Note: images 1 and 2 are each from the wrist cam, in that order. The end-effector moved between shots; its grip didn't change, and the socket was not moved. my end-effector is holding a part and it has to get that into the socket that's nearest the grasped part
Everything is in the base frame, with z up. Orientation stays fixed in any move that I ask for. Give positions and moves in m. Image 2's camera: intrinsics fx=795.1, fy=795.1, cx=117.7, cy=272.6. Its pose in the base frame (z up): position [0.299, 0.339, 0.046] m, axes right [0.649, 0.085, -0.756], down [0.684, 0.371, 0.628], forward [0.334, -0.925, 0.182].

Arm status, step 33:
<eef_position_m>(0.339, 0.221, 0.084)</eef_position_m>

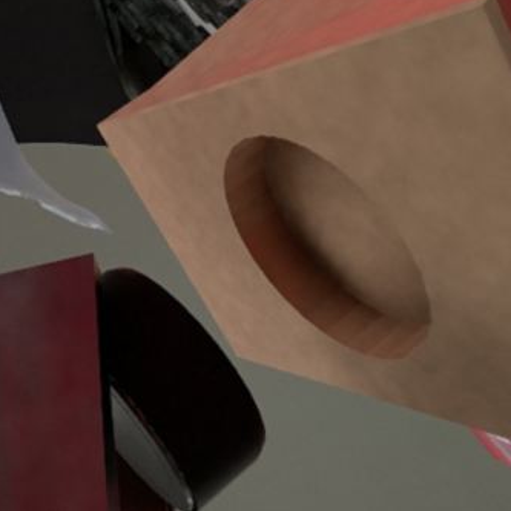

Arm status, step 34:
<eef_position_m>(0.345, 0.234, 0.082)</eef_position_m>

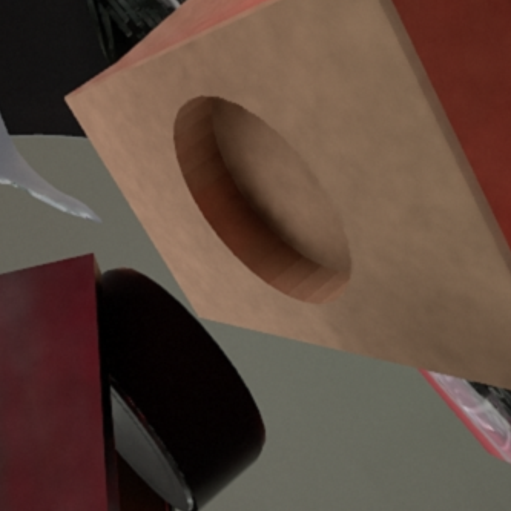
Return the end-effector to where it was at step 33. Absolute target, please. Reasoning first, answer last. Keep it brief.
Now at (0.345, 0.234, 0.082)
Move by (-0.006, -0.013, 0.002)
x: 0.345 - 0.006 = 0.339
y: 0.234 - 0.013 = 0.221
z: 0.082 + 0.002 = 0.084
So: (0.339, 0.221, 0.084)
